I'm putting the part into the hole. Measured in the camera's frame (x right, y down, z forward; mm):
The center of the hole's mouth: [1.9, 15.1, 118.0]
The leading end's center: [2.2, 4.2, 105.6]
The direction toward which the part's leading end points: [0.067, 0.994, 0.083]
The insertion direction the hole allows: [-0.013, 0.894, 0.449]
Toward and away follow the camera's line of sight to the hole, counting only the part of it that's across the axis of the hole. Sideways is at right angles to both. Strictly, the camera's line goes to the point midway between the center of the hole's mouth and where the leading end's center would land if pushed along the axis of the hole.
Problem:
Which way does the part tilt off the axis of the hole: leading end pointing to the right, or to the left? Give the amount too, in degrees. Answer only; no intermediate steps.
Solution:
Right, 5.2 degrees
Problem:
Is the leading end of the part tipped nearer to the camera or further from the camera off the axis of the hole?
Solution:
Nearer
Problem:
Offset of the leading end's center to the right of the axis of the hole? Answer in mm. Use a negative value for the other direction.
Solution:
+0.3
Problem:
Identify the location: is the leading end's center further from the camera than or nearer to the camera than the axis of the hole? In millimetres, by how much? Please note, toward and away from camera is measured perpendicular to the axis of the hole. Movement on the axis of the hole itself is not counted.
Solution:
Nearer, 6.2 mm
